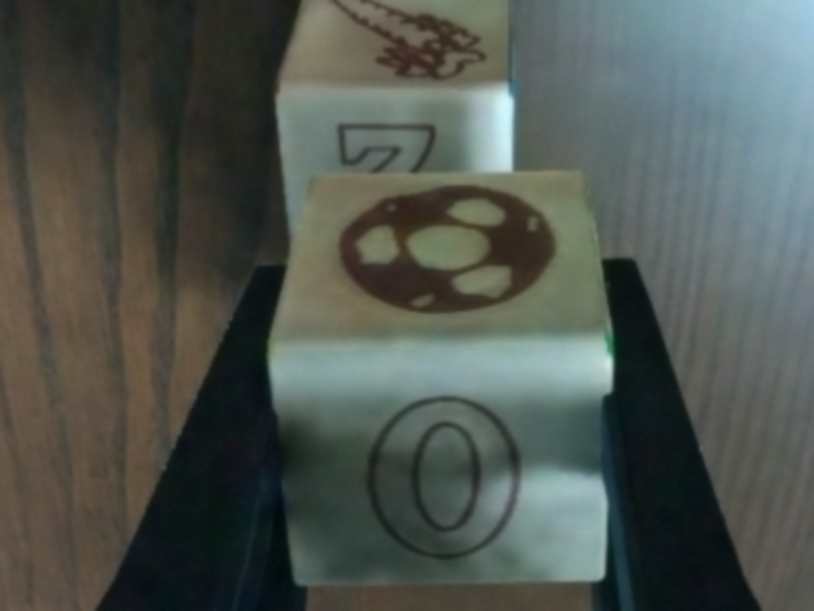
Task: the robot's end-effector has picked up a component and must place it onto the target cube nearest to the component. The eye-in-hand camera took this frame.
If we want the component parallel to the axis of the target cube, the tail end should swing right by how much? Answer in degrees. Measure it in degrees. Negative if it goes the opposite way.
0
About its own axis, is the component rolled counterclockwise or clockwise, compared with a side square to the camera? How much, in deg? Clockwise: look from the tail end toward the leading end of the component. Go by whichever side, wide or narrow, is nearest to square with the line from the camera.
3 degrees counterclockwise
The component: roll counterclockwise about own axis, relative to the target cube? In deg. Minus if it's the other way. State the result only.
1
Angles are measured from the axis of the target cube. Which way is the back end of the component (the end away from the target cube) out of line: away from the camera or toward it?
Toward it
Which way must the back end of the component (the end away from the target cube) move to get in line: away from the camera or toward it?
Away from the camera
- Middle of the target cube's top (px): (397, 184)
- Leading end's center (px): (452, 276)
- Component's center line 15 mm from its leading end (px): (448, 365)
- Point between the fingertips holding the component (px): (448, 276)
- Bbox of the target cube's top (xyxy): [271, 88, 515, 270]
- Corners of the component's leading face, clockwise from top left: (311, 167), (585, 163), (580, 374), (330, 378)
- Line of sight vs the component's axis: 37 degrees
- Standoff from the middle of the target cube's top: 17.1 mm
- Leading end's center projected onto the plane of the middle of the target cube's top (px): (457, 184)
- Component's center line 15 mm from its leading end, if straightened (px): (446, 375)
